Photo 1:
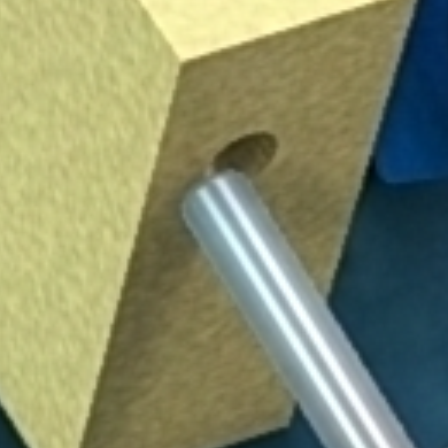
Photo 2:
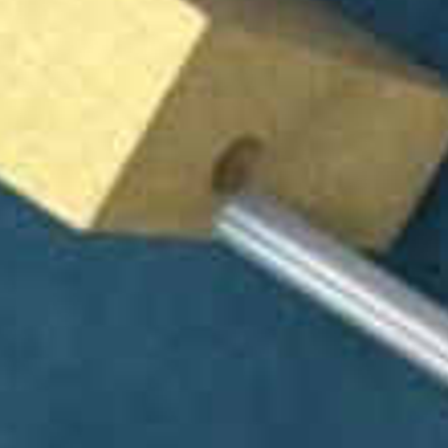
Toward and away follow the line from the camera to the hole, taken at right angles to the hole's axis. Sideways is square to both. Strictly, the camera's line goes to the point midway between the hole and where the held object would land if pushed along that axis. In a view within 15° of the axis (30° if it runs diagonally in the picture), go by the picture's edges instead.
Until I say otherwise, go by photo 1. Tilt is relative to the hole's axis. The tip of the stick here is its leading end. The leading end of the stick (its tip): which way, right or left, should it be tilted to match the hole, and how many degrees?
Left, 2°
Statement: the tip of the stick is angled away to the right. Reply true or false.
true
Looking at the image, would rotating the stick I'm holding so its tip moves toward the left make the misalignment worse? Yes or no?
No
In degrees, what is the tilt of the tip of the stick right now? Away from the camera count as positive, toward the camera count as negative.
-2°
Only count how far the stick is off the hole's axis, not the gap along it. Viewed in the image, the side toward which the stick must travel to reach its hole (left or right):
Right
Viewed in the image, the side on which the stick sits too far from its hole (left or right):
Left
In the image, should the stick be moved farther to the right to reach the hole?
Yes
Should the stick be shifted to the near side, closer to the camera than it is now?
No
